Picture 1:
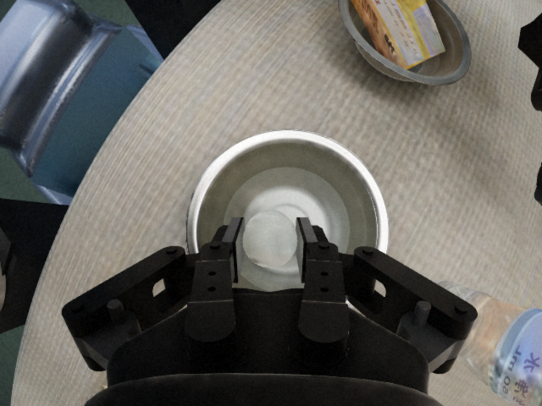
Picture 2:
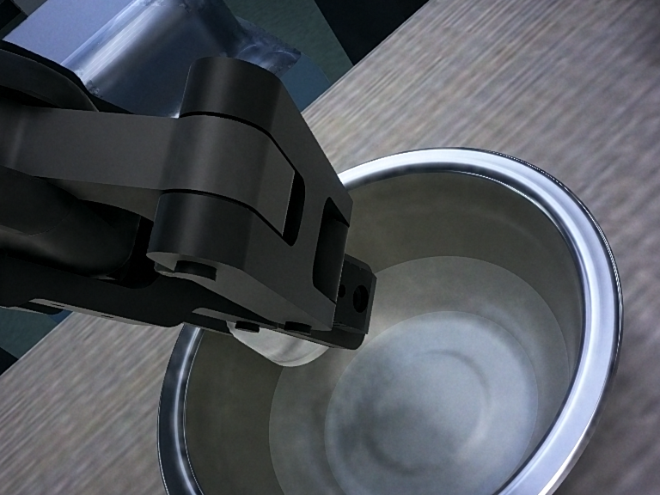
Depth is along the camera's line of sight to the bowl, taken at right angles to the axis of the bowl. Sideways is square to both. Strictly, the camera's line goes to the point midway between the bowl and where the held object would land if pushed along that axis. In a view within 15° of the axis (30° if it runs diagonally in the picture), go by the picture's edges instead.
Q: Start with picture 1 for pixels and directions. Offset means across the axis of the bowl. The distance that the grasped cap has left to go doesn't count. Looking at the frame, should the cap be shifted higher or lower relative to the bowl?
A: Higher
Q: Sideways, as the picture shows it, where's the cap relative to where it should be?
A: Too far left
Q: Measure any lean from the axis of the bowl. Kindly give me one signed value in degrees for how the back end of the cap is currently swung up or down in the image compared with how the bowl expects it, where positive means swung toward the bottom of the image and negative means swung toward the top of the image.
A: +10°
